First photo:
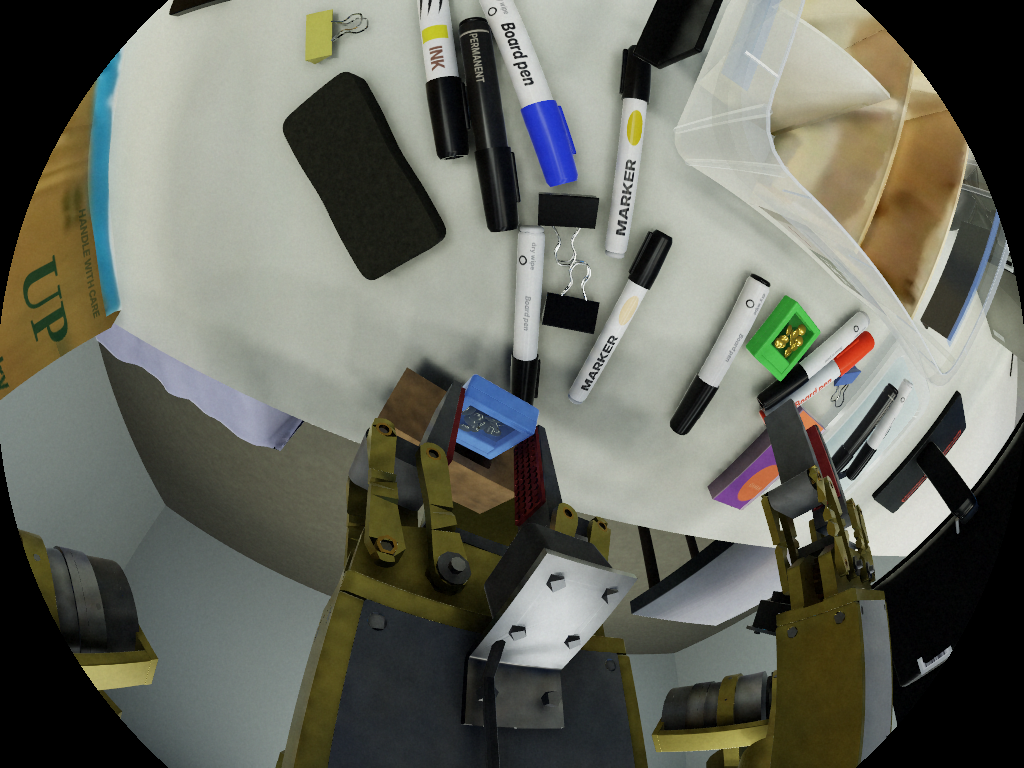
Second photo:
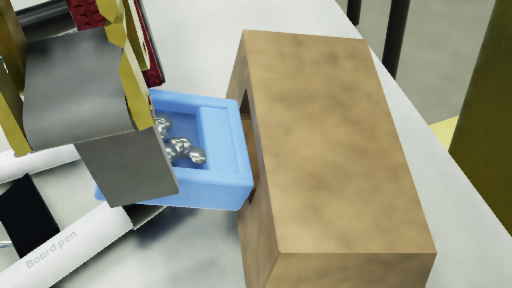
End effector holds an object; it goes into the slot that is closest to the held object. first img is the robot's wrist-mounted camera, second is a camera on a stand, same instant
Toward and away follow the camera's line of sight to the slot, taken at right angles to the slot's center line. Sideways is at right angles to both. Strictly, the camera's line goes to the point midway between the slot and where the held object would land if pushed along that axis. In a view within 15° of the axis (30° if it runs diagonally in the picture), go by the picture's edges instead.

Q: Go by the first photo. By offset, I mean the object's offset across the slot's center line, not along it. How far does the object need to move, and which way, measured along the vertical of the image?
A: 3 mm toward the bottom

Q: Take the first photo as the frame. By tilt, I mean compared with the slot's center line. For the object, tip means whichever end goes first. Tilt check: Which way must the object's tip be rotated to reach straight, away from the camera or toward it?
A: The tip must be rotated 8° toward the camera.

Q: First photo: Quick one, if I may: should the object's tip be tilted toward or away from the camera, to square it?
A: Toward

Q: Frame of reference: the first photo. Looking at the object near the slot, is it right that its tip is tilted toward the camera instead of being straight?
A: No

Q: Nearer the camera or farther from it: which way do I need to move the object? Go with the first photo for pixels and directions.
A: Nearer the camera.

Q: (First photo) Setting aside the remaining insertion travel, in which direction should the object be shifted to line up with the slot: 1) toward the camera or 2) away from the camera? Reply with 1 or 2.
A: 1
